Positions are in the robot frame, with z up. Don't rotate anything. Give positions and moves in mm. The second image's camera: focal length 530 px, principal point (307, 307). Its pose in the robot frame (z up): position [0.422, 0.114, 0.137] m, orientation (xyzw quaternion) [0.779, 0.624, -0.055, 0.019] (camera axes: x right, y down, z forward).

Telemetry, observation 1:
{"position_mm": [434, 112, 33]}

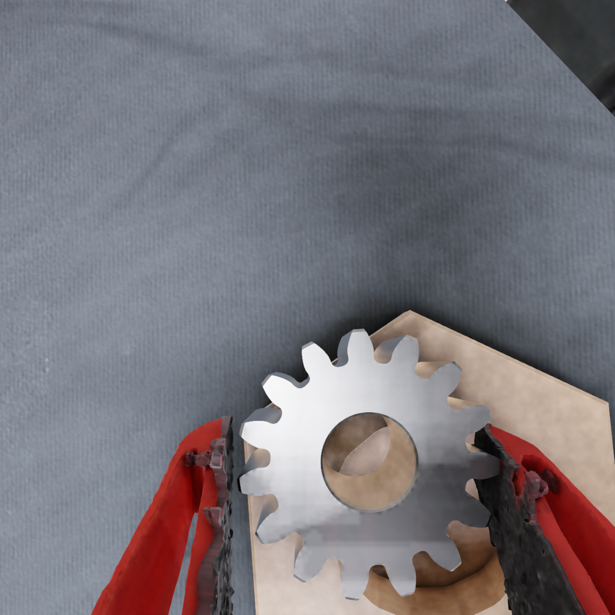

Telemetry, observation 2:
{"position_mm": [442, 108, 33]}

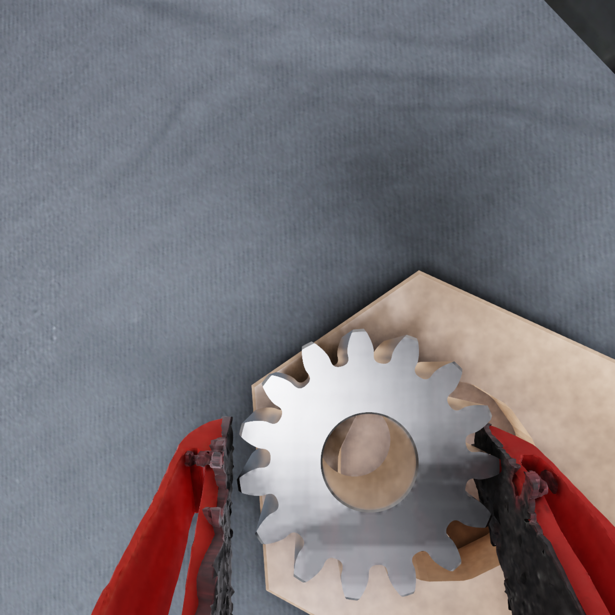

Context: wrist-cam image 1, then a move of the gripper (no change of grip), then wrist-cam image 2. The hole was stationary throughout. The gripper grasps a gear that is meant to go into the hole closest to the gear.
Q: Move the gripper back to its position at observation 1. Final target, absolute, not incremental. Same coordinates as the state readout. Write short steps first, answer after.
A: Now at [442, 108, 33]
Move by [-8, 4, 0]
x: 442 - 8 = 434
y: 108 + 4 = 112
z: 33 + 0 = 33
So: [434, 112, 33]
